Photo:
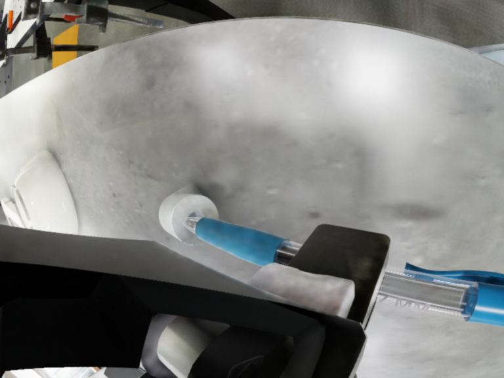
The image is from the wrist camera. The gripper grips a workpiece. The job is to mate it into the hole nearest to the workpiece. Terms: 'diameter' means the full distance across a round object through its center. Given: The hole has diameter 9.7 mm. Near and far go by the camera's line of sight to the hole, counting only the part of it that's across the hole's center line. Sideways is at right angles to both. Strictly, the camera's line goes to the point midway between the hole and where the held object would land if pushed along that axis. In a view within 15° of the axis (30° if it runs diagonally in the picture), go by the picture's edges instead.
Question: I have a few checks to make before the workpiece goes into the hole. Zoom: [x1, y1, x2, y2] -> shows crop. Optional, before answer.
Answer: [150, 180, 250, 280]
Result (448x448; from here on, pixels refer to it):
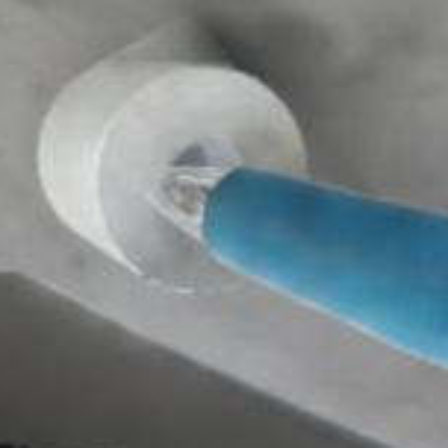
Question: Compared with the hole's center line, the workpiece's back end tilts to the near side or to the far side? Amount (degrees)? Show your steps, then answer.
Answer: Leading end at [156, 183]
30 mm back along its center line: [356, 257]
If it were straight, that would be at [275, 228]
The difference has a component of 94.0 px to the far side
At about 10.65 px/mm, that's 94.0 / 10.65 = 8.8 mm
Its back end leans asin(8.8 / 30) = 17° that way, so its leading end points to the near side
Answer: 17° to the far side
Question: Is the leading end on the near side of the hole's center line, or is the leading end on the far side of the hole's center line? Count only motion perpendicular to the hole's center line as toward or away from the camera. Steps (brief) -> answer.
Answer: Leading end at [156, 183], hole at [206, 180]
Gap along the axis ≈ 2.0 mm
Pushed straight in, it lands at [150, 181]
Its miss has a component of 51.9 px to the near side
Scale that way ≈ 8.64 px/mm
Offset = 51.9 / 8.64 = 6.0 mm
Answer: Near side
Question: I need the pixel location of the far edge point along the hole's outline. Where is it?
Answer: [244, 194]
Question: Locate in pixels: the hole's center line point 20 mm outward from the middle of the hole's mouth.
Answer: [283, 205]
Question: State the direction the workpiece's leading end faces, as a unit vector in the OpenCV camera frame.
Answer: [-0.76, -0.12, 0.64]
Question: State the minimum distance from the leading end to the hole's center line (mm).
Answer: 6.4
